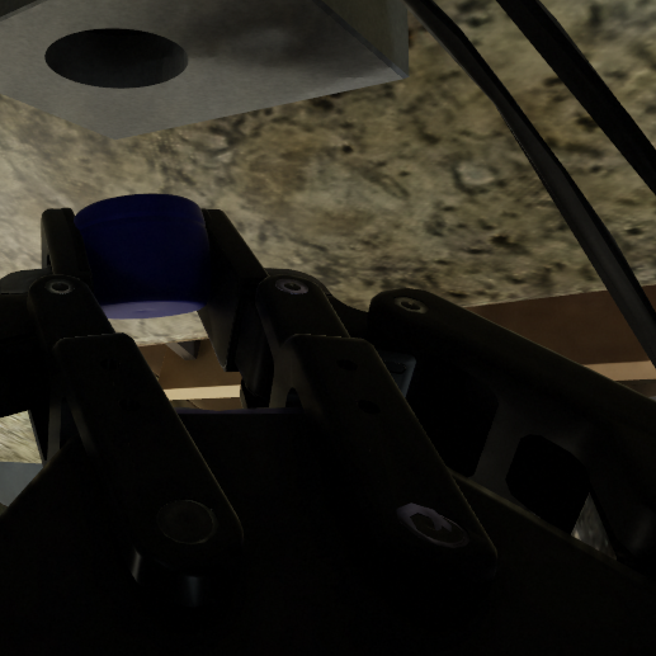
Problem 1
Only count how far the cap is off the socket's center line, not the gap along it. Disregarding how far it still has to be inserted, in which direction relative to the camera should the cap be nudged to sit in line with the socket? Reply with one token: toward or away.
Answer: toward

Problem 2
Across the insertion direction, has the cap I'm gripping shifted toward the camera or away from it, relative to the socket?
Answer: It has shifted away from the camera.

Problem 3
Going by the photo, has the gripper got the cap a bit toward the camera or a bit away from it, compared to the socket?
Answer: A bit away from the camera, 13.9 mm.

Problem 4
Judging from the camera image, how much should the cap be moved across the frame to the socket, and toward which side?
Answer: 6.7 mm toward the left

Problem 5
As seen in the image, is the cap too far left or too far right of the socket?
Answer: Too far right

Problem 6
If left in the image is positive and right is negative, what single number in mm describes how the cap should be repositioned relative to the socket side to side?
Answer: +6.7 mm

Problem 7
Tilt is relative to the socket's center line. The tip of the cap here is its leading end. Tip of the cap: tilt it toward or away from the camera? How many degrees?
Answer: Toward, 5.2°

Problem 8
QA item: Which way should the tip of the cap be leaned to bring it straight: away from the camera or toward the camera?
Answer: The tip should be leaned 5.2° toward the camera.

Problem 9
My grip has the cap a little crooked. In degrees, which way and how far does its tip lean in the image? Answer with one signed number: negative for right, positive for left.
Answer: 8.2°

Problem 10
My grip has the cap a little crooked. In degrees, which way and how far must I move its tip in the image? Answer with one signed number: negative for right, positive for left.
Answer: -8.2°

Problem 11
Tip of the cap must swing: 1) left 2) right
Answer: 2
